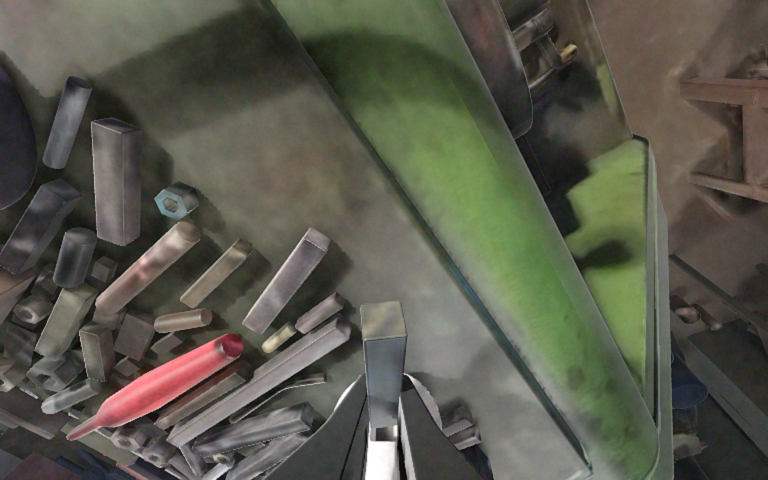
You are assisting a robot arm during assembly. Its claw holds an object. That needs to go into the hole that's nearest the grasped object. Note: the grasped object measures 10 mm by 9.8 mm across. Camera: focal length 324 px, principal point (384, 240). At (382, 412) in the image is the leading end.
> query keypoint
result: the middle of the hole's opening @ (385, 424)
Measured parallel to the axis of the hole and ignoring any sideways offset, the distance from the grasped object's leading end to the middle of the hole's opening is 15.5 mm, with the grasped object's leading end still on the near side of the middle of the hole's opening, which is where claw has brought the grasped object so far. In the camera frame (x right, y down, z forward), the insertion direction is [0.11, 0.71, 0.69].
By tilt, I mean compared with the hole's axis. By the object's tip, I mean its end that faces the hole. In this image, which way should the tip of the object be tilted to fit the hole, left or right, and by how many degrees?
Right, 6 degrees
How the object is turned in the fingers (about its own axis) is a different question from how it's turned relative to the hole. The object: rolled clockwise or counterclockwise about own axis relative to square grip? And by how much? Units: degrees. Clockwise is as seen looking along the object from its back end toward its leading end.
9° counterclockwise
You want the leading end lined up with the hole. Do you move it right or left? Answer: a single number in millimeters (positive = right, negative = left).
-0.7
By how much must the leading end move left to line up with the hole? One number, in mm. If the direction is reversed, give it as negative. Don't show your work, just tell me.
0.7
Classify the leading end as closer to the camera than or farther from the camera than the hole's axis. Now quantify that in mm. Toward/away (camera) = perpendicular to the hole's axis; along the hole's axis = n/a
0.7 mm closer
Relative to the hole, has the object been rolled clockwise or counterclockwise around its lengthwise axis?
counterclockwise
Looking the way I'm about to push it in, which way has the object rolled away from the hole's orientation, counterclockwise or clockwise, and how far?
Counterclockwise, 9°.
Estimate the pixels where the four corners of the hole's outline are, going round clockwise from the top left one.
(371, 409), (399, 409), (399, 441), (369, 441)
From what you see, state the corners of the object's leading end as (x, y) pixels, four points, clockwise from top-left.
(367, 399), (394, 395), (398, 425), (370, 429)
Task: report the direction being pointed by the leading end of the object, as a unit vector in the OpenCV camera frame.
[0.00, 0.72, 0.69]
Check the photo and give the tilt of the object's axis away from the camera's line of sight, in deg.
18
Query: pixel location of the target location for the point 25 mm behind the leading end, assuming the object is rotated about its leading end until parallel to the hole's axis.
(373, 383)
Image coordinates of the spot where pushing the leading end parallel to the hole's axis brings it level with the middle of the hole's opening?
(387, 426)
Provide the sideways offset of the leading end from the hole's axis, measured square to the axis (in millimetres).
1.0
